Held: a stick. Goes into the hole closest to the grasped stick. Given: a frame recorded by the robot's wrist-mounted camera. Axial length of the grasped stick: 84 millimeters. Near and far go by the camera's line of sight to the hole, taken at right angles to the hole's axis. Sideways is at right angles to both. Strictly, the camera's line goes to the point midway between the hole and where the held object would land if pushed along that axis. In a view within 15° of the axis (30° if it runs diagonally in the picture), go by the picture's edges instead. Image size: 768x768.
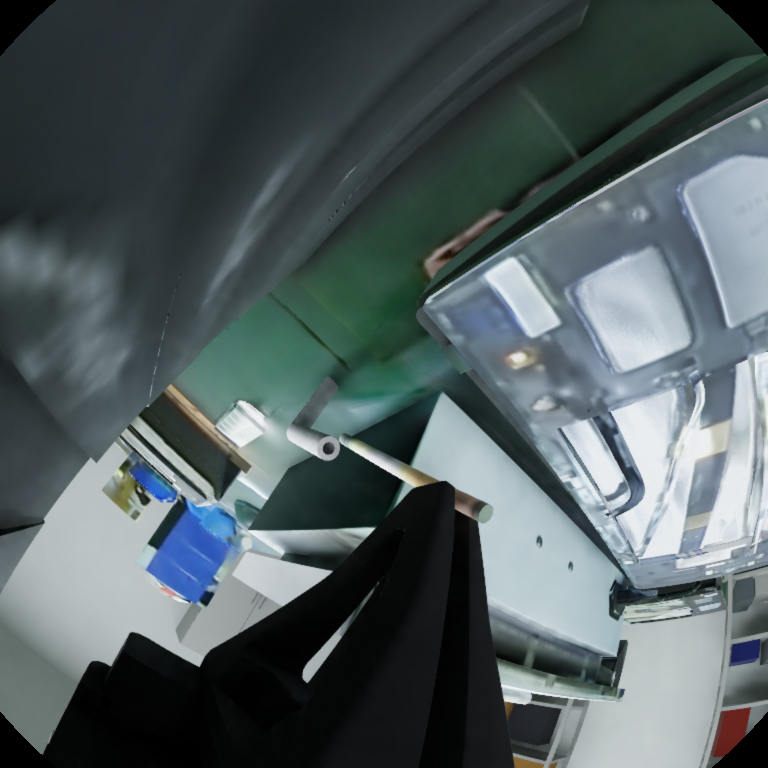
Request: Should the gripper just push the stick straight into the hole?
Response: Not yet. Swing the stick's rear end 4° toward the top of the picture, pivoting on its leading end. Move the stick 6.4 mm toward the bottom of the picture and 3.4 mm to the near side. Then guide it straight in.
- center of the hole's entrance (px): [328, 448]
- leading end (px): [344, 438]
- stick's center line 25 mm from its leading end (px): [370, 453]
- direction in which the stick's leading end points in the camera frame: [-0.48, -0.07, 0.88]
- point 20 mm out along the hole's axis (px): [348, 457]
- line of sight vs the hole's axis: 25°
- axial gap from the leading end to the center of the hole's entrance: 3.4 mm
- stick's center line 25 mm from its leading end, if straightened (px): [373, 448]
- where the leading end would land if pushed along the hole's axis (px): [340, 437]
